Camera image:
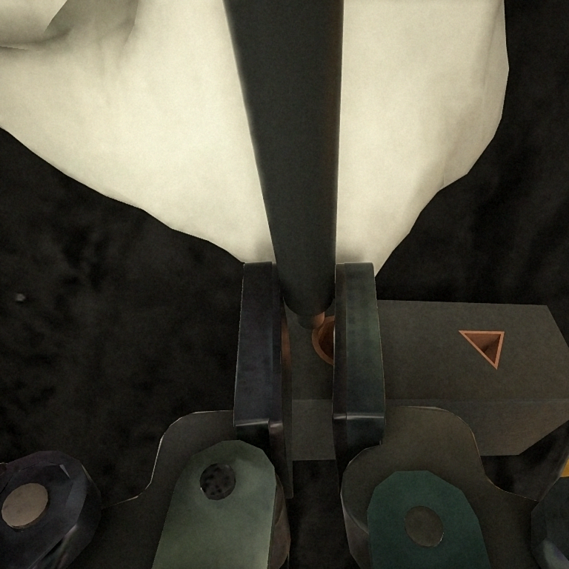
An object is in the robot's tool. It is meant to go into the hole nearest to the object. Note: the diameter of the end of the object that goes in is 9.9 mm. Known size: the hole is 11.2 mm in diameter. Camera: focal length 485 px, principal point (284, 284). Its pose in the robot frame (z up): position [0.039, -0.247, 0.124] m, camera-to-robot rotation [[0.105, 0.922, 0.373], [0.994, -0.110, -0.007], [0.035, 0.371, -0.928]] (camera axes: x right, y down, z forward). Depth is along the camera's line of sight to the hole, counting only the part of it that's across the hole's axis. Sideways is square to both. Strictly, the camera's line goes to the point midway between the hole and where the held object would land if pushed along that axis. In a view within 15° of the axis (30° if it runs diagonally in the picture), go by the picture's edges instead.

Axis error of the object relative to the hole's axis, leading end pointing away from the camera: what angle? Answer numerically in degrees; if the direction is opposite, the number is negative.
18

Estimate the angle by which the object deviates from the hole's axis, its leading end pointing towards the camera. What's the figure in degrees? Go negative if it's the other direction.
-18

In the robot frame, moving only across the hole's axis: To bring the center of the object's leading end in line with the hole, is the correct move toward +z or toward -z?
+z

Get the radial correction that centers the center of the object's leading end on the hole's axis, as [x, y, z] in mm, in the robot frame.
[3.3, 7.5, 2.3]

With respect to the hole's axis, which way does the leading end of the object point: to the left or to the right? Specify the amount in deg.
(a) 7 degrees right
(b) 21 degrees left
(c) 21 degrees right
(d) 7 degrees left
a

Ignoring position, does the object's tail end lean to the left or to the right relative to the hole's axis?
left

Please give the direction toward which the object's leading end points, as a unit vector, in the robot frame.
[0.73, 0.03, -0.68]

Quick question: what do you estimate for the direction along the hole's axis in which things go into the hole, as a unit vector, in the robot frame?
[0.85, -0.23, -0.48]

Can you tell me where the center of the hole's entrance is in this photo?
(342, 340)

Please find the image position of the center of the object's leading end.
(310, 316)

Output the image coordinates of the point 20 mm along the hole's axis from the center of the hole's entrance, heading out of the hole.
(367, 284)

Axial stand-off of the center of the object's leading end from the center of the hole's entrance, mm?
4.0 mm

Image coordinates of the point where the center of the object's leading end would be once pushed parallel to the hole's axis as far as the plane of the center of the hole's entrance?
(307, 326)
